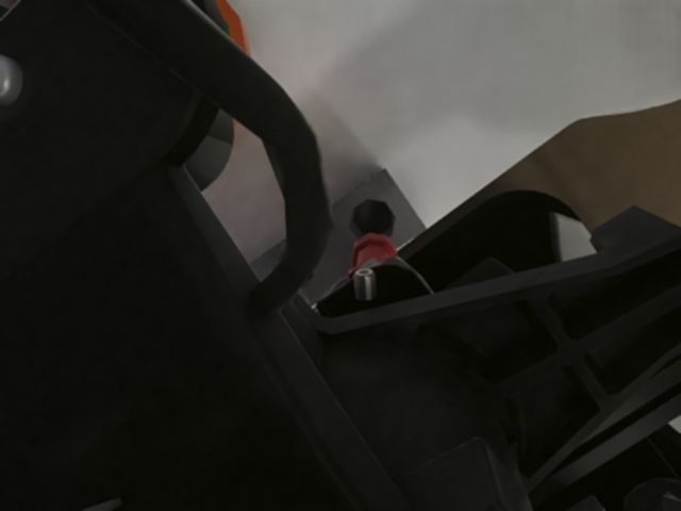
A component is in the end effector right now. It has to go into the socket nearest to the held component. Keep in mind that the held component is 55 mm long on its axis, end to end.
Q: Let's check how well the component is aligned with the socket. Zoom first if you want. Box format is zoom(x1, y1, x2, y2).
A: zoom(280, 180, 430, 330)
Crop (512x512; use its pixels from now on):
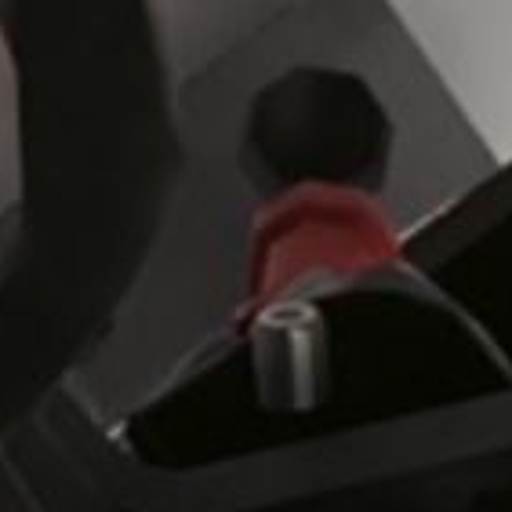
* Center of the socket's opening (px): (315, 144)
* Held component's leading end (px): (323, 250)
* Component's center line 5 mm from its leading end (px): (321, 263)
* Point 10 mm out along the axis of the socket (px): (314, 150)
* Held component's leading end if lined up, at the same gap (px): (313, 158)
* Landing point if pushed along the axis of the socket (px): (323, 229)
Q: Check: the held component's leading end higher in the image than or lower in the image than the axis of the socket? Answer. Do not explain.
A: Lower
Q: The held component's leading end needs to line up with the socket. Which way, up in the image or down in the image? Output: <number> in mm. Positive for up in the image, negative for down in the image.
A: 12.2
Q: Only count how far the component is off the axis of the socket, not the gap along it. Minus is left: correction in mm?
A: -1.4 mm
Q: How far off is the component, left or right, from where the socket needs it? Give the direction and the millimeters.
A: 1.4 mm right
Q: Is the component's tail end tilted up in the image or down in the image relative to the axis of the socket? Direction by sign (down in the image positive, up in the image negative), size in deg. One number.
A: 11
